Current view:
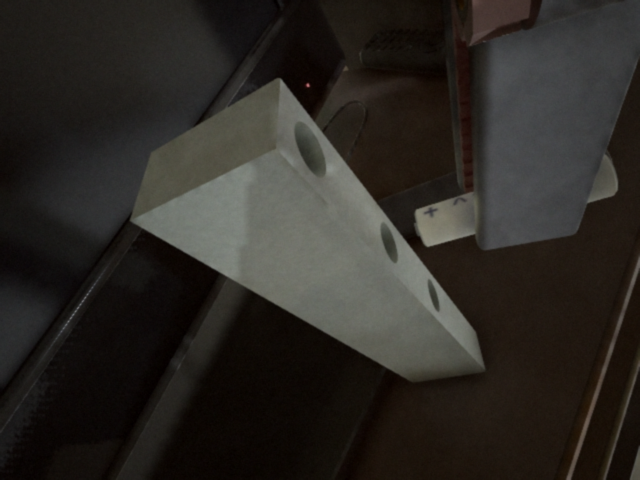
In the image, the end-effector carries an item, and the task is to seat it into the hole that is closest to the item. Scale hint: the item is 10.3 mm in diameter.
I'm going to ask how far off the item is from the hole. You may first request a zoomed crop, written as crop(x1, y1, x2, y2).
crop(340, 130, 520, 310)
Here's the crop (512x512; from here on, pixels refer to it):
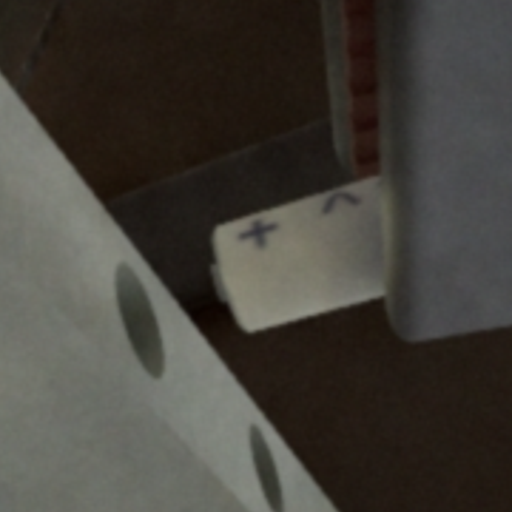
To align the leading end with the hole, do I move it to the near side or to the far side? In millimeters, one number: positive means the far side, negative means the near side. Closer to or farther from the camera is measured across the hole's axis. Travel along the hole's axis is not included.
1.1
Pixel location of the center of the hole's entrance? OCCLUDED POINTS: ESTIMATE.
[140, 320]
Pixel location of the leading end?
[217, 284]
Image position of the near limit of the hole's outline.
[124, 326]
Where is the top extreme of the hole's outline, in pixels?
[121, 262]
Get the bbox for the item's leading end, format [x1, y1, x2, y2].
[199, 232, 234, 335]
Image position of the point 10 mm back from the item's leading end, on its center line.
[325, 252]
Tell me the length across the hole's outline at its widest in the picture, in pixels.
123
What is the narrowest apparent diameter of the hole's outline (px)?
33
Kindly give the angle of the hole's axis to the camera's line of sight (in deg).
75
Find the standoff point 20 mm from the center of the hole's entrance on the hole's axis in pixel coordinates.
[346, 255]
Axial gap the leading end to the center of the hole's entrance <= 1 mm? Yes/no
no
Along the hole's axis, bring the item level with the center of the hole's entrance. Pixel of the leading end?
[134, 310]
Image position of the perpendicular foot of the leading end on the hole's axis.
[223, 294]
